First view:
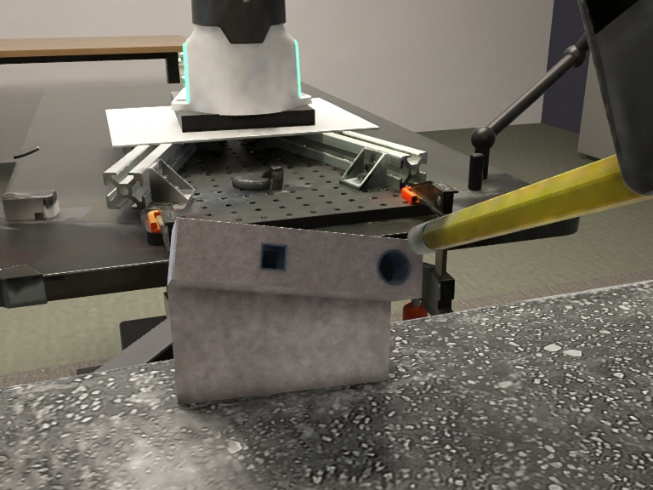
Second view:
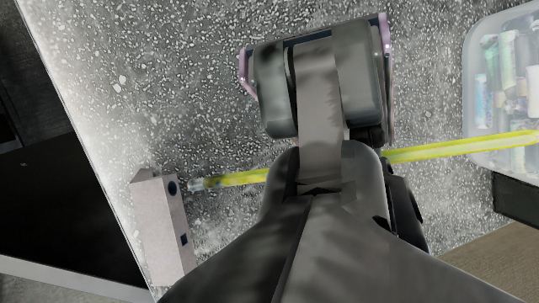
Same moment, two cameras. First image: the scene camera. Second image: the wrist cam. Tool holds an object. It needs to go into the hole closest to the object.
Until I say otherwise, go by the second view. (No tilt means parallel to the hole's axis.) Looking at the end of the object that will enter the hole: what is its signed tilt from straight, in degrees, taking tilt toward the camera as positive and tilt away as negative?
2°
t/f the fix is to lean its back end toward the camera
true
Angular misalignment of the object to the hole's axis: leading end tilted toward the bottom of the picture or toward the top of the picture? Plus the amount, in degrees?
1° up
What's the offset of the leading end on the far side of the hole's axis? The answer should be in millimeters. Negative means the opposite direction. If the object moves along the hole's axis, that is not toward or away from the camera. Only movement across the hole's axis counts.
-5.5
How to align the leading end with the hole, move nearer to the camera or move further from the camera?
Further
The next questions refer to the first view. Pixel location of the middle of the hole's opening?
(393, 267)
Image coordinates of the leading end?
(418, 240)
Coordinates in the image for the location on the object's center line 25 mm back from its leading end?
(458, 228)
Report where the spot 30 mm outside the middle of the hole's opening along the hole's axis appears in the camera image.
(438, 255)
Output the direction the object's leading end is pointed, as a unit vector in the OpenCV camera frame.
[-0.24, 0.10, 0.97]
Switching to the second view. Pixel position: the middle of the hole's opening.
(172, 188)
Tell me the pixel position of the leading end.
(189, 186)
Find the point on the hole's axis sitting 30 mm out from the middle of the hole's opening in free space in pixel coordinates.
(213, 181)
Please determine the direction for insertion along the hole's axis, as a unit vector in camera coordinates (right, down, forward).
[-0.94, 0.18, 0.29]
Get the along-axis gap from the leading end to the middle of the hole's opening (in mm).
16.1
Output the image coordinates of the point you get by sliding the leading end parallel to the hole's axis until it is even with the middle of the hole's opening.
(167, 190)
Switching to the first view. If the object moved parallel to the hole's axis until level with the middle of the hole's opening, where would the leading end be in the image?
(395, 247)
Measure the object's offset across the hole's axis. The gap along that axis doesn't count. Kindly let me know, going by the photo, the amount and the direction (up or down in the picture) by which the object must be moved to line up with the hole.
Down, 5.1 mm
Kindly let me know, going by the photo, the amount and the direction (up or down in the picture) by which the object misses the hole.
Up, 5.1 mm
